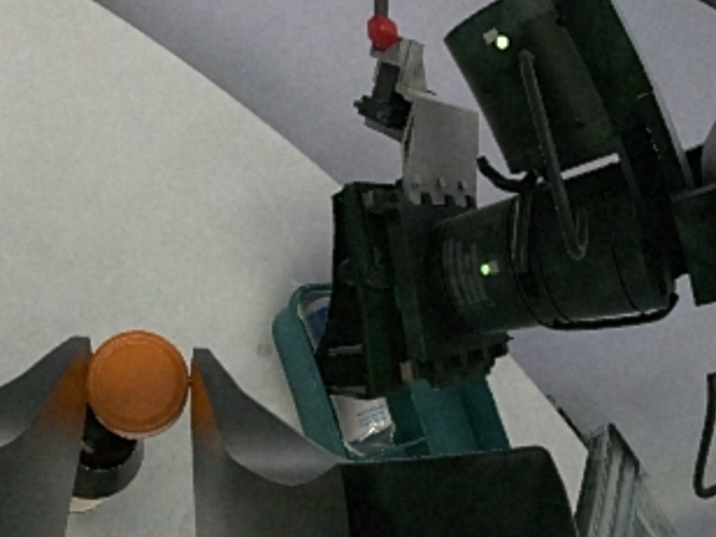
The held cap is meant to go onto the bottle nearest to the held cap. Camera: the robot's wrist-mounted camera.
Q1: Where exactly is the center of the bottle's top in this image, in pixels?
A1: [108, 419]

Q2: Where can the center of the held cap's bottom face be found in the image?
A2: [138, 389]

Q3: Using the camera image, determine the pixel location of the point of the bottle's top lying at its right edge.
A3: [142, 422]

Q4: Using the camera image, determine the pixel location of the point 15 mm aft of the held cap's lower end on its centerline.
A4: [136, 381]

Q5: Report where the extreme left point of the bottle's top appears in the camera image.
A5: [73, 417]

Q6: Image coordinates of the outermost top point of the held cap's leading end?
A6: [137, 342]

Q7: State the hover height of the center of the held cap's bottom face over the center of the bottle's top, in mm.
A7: 29.0 mm

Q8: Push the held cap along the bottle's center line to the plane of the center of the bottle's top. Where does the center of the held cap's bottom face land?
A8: [116, 417]

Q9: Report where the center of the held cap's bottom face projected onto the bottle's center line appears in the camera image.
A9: [129, 392]

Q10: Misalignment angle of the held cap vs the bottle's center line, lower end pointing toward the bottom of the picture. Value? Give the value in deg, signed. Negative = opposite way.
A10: -11.1

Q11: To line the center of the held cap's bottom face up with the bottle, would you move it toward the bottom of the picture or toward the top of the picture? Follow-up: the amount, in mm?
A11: Down, 1.0 mm

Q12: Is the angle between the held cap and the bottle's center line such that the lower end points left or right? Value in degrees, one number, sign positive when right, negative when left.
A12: +16.8

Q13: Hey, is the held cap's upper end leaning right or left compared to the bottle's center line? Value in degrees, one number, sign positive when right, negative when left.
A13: -16.8

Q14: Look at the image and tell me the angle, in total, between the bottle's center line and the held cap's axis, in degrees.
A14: 20.3 degrees
